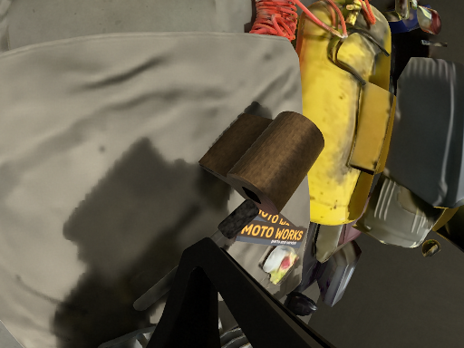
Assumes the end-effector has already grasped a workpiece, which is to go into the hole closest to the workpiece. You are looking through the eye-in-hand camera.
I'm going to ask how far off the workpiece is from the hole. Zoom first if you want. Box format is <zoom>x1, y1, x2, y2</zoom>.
<zoom>200, 170, 310, 280</zoom>
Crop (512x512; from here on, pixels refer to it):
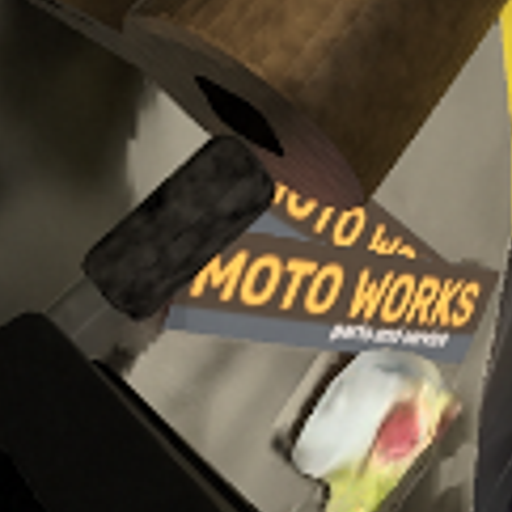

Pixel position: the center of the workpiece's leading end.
(255, 159)

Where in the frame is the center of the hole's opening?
(240, 117)

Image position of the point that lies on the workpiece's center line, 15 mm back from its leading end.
(143, 263)

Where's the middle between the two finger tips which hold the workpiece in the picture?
(17, 368)

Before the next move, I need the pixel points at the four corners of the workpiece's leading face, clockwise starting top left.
(222, 120), (267, 164), (287, 195), (244, 154)

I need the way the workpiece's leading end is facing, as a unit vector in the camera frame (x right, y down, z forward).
[0.73, -0.67, 0.11]

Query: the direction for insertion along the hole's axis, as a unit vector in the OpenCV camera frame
[0.62, -0.73, 0.27]

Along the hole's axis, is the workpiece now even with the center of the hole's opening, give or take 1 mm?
no

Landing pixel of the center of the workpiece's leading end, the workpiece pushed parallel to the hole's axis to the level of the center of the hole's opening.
(285, 121)

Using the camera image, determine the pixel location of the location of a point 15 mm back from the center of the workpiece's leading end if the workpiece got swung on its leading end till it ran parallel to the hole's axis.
(160, 278)

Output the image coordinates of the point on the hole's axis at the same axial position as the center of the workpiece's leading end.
(212, 151)

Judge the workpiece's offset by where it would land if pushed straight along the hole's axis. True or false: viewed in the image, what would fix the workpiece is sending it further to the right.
False

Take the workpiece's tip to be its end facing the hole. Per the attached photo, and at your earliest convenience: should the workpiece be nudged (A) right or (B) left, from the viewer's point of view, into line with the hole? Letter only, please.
B

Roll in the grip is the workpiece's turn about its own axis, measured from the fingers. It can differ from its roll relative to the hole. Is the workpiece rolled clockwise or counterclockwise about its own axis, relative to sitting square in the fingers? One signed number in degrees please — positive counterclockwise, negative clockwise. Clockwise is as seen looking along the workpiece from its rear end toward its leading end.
-18

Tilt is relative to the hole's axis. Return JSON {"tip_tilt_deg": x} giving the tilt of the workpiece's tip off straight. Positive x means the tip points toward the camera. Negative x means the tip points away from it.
{"tip_tilt_deg": 8}

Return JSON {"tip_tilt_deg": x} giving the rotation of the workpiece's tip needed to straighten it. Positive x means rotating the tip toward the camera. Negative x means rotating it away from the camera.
{"tip_tilt_deg": -8}

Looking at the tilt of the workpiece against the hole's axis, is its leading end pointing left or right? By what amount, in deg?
8° right

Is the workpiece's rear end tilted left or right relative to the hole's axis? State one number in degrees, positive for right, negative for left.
-8

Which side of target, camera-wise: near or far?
Near.
